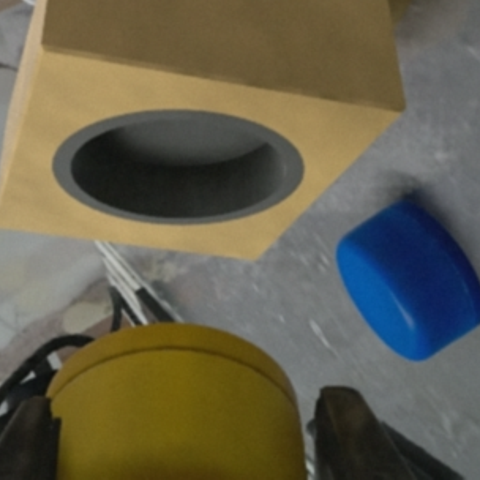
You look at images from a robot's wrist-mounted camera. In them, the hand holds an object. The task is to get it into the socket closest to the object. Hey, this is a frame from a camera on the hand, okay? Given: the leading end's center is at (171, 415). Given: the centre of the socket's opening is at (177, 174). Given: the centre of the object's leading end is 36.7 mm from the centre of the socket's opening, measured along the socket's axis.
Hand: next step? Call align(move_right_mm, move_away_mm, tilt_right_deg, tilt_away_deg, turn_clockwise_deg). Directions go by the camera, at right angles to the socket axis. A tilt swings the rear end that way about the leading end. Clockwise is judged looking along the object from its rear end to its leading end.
align(0.4, 9.7, -1, 28, 0)
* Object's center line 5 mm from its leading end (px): (171, 452)
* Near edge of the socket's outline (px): (178, 119)
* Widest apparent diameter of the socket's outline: 215 px
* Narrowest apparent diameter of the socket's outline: 98 px
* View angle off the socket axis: 63 deg
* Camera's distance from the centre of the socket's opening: 13.1 cm
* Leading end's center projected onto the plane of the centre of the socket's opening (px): (175, 143)
